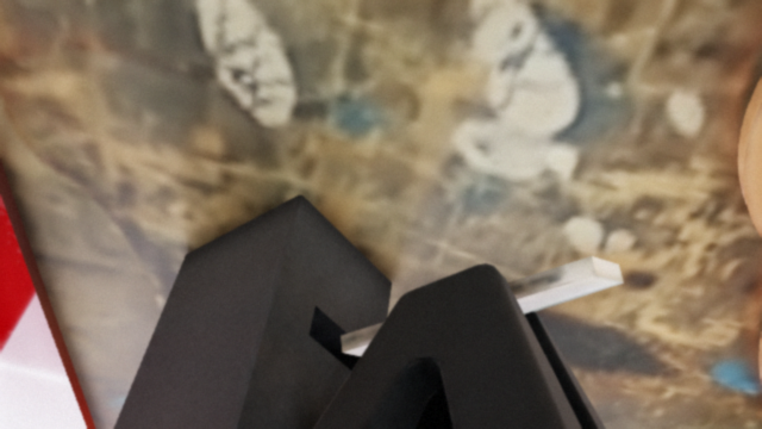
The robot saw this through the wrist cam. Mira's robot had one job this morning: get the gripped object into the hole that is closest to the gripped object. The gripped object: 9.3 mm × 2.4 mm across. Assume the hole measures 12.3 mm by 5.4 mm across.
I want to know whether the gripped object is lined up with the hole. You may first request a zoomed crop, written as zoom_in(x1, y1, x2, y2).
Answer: zoom_in(260, 59, 630, 429)
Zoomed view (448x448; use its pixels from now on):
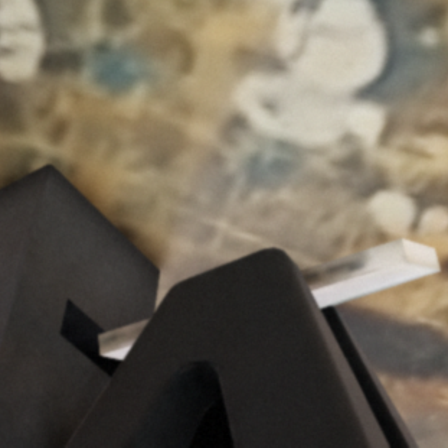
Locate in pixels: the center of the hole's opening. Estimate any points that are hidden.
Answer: (96, 343)
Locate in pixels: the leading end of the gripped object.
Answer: (123, 351)
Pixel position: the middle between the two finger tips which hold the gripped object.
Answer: (253, 296)
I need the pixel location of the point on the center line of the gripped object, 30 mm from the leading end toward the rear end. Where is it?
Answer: (355, 275)
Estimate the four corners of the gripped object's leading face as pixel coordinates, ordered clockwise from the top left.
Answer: (98, 334), (146, 347), (148, 366), (100, 355)
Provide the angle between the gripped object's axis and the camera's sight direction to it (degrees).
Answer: 55°
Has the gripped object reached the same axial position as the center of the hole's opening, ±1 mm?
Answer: No
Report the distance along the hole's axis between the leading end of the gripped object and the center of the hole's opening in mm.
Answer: 4.3 mm
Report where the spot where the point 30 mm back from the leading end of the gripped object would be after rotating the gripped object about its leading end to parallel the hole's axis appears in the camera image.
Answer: (352, 265)
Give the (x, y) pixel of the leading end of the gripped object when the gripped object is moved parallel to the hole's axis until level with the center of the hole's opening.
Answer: (95, 361)
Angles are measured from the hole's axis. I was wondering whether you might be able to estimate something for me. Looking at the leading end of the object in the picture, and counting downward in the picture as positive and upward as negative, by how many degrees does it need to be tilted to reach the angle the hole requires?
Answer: +2°
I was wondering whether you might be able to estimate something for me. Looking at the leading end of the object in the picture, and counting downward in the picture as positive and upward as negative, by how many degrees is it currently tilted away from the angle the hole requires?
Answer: -2°
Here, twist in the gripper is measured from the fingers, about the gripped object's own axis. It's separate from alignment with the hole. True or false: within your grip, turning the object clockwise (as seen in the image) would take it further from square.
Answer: False
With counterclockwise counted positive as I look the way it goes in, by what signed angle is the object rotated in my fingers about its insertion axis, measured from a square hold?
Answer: 24°
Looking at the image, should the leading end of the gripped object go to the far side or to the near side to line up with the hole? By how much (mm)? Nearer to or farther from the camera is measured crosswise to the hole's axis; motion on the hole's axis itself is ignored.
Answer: Far side, 1.3 mm
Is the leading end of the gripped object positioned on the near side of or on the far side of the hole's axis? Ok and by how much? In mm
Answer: Near side, 1.3 mm
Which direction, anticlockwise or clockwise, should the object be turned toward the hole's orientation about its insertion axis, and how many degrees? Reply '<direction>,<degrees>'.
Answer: clockwise,25
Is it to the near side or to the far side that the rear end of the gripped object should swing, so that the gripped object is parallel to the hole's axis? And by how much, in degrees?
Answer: Far side, 1°
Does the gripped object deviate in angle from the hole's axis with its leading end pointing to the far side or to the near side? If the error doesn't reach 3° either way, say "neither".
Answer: neither
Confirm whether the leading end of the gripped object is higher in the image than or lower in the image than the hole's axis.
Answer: Lower
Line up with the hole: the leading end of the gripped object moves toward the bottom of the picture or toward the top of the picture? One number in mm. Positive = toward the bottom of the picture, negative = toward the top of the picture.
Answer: -2.0
